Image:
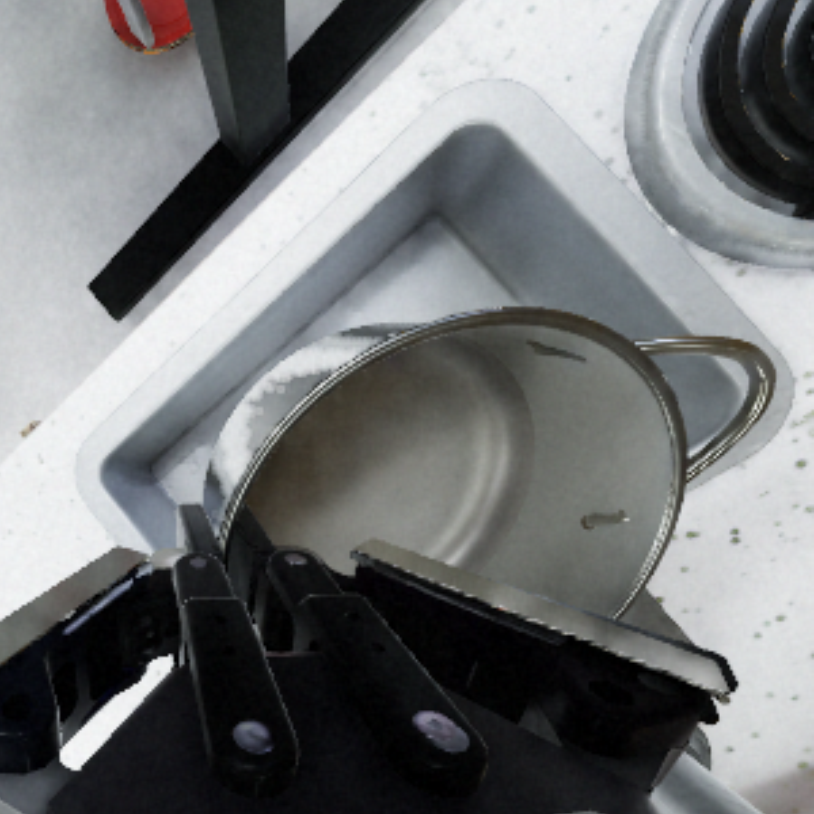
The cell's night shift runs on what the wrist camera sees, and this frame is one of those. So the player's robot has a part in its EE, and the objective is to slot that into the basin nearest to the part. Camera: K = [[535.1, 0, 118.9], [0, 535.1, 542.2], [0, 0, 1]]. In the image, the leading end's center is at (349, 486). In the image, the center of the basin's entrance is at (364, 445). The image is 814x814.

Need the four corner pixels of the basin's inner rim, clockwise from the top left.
(87, 471), (482, 101), (765, 407), (276, 705)

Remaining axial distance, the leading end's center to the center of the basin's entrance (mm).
Unclear from nearly end-on: roughly 43 to 72 mm. A look from the side would help.

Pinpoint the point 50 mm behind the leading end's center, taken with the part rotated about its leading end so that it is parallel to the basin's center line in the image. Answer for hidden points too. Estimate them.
(363, 499)

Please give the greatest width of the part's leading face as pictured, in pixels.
290 px

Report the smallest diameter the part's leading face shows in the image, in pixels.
235 px

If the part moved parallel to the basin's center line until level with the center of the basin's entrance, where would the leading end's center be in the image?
(339, 478)

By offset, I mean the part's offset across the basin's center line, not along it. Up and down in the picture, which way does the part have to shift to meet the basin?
Up

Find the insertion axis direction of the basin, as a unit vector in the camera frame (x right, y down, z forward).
[0.31, -0.17, 0.93]

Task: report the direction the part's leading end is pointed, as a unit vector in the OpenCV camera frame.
[-0.05, -0.44, 0.89]

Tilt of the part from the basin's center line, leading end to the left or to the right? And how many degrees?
left, 20 degrees

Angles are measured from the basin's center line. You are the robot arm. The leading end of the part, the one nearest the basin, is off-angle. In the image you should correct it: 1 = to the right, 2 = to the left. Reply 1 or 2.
1

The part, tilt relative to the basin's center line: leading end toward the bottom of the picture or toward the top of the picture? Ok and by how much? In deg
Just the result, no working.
up, 16 degrees
